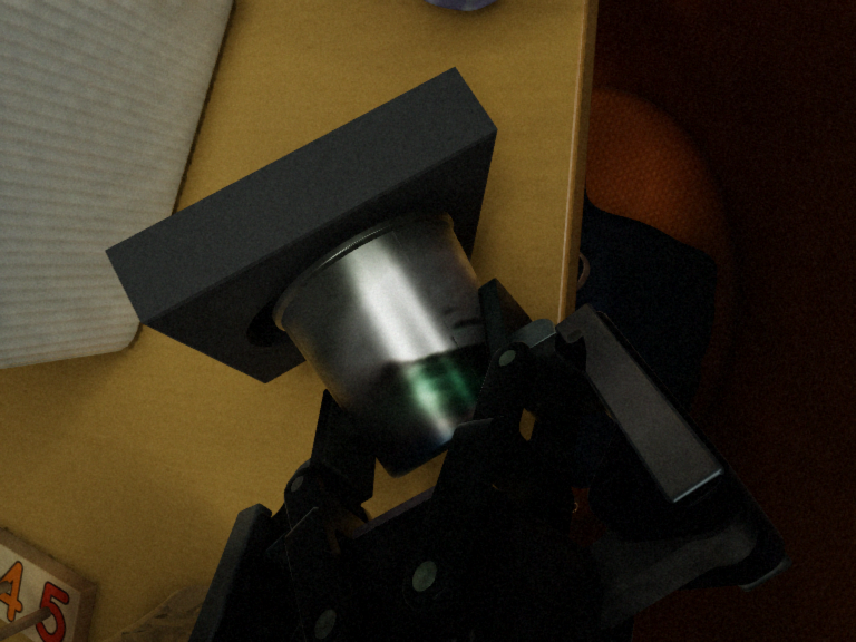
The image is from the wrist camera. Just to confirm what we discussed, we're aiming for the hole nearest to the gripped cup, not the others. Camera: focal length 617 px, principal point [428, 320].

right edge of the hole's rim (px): [417, 248]
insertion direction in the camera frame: [-0.51, -0.84, 0.19]
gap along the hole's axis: 3.0 mm
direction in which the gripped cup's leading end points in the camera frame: [-0.52, -0.83, 0.18]
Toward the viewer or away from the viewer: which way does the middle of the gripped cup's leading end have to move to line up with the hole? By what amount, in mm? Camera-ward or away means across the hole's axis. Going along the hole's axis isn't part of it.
16.5 mm away
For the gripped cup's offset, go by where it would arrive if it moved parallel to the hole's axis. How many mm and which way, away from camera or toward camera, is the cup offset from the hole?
16.5 mm toward the camera.
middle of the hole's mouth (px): [335, 295]
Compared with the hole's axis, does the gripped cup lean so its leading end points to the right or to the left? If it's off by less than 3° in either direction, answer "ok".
ok
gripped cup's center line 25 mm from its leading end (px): [403, 334]
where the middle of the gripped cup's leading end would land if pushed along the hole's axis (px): [360, 264]
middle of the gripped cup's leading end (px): [364, 271]
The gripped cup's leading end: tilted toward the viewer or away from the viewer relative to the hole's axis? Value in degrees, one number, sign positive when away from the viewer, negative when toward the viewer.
-0.8
